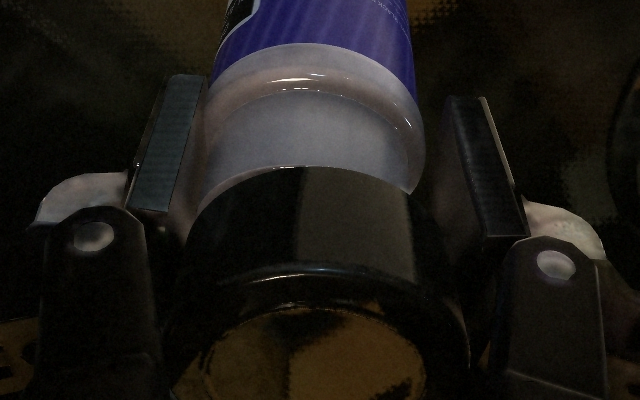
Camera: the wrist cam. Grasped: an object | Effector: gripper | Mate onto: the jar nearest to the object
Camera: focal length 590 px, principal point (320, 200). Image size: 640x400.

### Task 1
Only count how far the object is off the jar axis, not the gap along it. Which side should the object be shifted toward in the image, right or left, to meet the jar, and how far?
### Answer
Left, 2.6 mm
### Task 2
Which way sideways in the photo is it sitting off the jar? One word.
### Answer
right
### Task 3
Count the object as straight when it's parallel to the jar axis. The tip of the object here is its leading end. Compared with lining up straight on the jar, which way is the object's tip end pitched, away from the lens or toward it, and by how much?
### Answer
Away from the lens, 12°
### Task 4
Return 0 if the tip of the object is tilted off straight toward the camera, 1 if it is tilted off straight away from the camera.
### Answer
1
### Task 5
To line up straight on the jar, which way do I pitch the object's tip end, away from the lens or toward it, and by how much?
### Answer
Toward the lens, 12°
